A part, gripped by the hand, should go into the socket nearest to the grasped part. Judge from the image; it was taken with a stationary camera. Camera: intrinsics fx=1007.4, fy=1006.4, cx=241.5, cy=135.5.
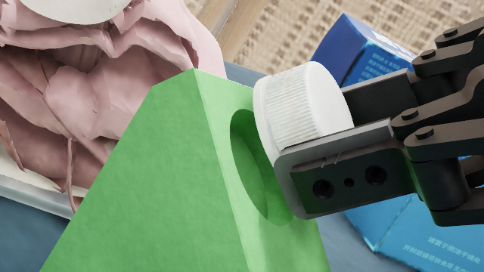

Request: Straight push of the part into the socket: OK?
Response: Not yet. Tilt the part's back end 2° up in the image, pivoting on its leading end. Shift the part 8 mm down in the image and 11 mm closer to the camera. Then slide it straight in.
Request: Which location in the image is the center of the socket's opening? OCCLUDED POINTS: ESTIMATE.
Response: [263, 167]
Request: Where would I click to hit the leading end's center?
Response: [281, 133]
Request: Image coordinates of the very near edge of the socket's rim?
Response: [239, 177]
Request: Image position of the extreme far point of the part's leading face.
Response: [300, 126]
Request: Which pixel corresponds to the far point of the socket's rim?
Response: [285, 157]
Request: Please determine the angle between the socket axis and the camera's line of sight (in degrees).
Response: 67°
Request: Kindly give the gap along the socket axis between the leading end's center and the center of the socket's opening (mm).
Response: 6 mm
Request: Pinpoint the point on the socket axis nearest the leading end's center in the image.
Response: [279, 160]
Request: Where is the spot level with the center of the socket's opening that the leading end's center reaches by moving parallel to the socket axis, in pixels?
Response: [266, 139]
